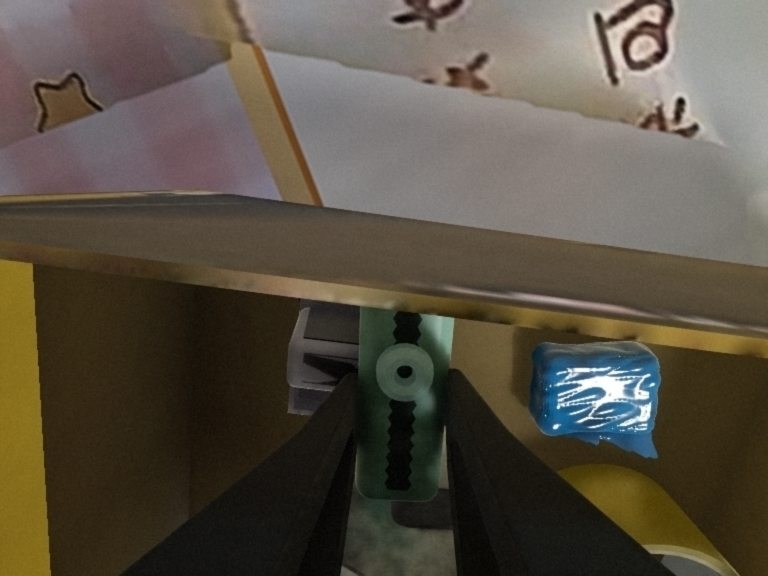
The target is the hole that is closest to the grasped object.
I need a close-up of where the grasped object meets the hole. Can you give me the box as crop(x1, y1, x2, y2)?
crop(280, 276, 580, 576)
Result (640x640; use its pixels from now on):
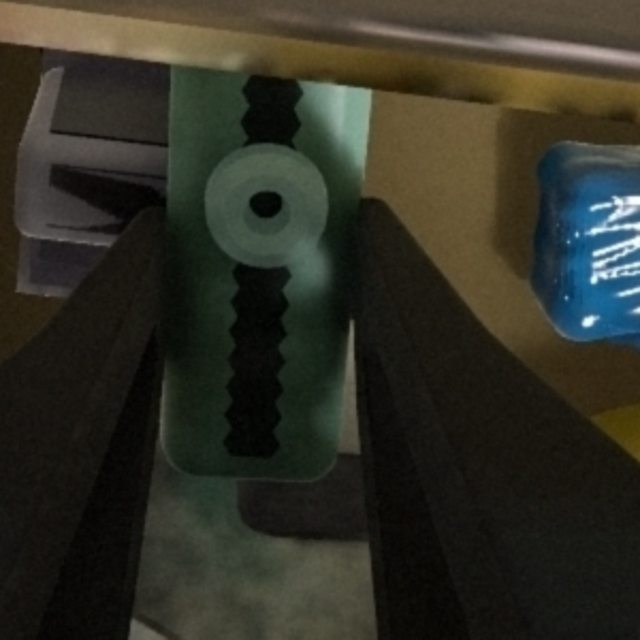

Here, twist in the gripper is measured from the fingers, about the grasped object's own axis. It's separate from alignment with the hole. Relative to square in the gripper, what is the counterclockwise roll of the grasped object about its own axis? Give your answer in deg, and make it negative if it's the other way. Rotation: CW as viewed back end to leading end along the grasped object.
2

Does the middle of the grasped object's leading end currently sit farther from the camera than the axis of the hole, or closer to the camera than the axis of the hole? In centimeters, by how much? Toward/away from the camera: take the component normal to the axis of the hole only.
Farther, 0.41 cm

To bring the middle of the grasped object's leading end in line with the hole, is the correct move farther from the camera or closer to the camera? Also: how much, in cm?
Closer, 0.41 cm

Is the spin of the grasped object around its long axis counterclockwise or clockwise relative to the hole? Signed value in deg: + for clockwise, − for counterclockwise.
0

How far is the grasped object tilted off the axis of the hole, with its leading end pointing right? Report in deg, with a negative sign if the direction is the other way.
0

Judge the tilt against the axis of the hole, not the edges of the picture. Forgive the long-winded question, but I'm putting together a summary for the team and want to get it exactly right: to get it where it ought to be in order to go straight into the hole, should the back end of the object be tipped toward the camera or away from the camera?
Toward

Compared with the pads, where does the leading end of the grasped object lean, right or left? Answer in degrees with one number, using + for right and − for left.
-2
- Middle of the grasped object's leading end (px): [247, 457]
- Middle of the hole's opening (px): [331, 493]
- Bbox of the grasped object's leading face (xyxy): [169, 427, 325, 490]
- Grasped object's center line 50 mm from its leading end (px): [269, 107]
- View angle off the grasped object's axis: 53 degrees
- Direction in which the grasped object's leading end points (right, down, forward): [-0.05, 0.98, 0.19]
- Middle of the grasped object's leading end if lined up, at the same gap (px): [331, 489]
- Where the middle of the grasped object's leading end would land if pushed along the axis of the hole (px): [247, 461]
